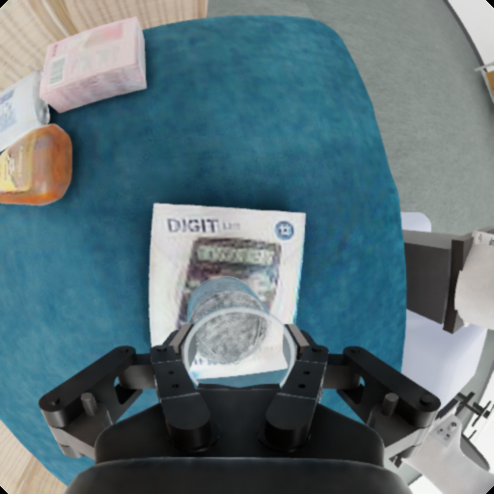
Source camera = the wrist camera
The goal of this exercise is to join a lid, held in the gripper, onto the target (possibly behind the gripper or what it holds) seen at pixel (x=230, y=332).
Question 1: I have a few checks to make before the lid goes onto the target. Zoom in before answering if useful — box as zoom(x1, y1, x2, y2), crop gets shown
zoom(130, 280, 300, 450)
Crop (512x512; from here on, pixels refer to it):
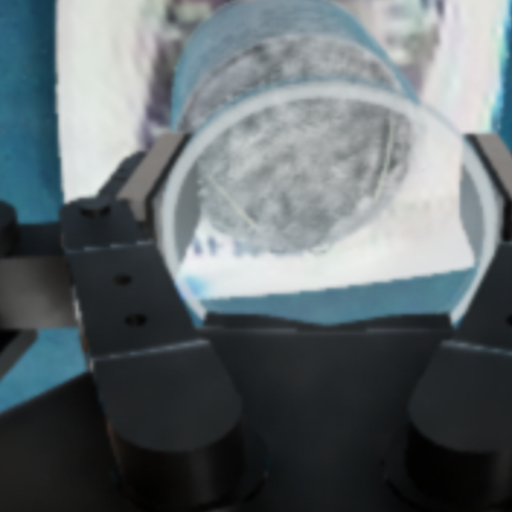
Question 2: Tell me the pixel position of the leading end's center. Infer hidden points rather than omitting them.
[329, 225]
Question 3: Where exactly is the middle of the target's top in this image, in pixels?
[302, 158]
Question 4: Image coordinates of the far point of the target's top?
[336, 257]
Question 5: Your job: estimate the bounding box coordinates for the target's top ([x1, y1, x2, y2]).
[169, 34, 428, 264]
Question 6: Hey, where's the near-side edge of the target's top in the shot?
[263, 39]
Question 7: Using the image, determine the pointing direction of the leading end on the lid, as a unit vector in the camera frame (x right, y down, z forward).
[-0.02, -0.02, 1.00]
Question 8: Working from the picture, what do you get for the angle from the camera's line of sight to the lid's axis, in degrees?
27°
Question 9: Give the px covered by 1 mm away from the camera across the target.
4.0
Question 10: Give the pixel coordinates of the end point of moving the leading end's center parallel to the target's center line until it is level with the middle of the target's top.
[305, 156]
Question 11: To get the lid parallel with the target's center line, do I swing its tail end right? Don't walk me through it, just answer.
Yes
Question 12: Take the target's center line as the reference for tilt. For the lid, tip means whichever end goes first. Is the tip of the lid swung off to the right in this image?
Yes.
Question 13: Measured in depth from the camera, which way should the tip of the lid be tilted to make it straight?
Toward the camera
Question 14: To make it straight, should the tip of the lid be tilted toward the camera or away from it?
The tip should be tilted 8° toward the camera.
